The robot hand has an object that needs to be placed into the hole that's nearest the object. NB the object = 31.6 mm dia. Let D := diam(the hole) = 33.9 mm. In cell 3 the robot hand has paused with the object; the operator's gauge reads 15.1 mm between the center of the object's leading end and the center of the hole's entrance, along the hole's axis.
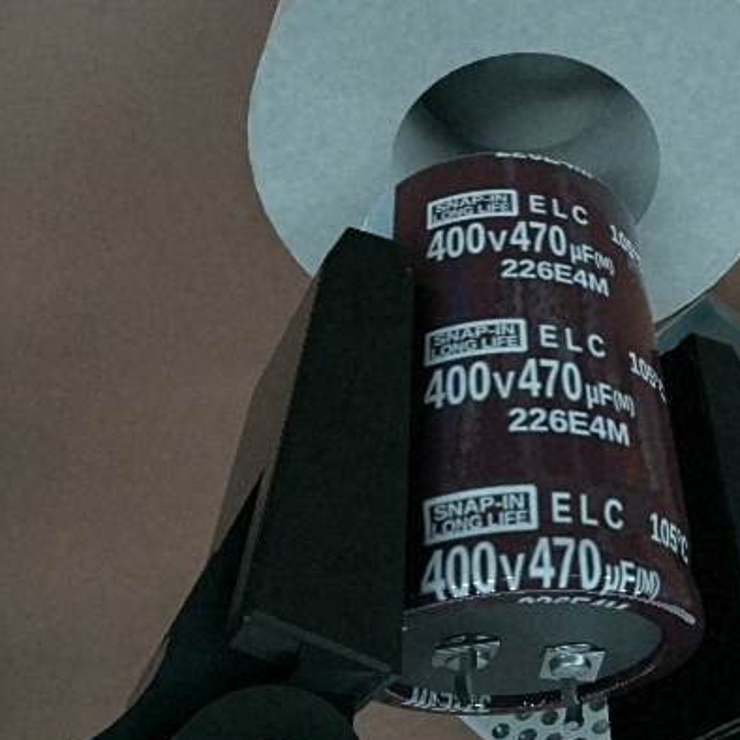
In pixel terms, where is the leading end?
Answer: [500, 252]

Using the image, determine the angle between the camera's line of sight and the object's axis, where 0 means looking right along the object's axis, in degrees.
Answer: 47.2

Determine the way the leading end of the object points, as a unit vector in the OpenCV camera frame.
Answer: [-0.10, -0.78, 0.62]

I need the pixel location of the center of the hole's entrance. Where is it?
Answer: [527, 174]

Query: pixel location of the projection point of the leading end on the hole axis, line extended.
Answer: [533, 252]

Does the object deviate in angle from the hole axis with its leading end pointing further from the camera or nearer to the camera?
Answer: nearer

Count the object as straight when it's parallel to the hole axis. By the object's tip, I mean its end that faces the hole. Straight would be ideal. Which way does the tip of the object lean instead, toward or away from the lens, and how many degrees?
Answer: Toward the lens, 7.1°

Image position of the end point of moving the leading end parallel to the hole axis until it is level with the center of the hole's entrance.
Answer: [497, 174]
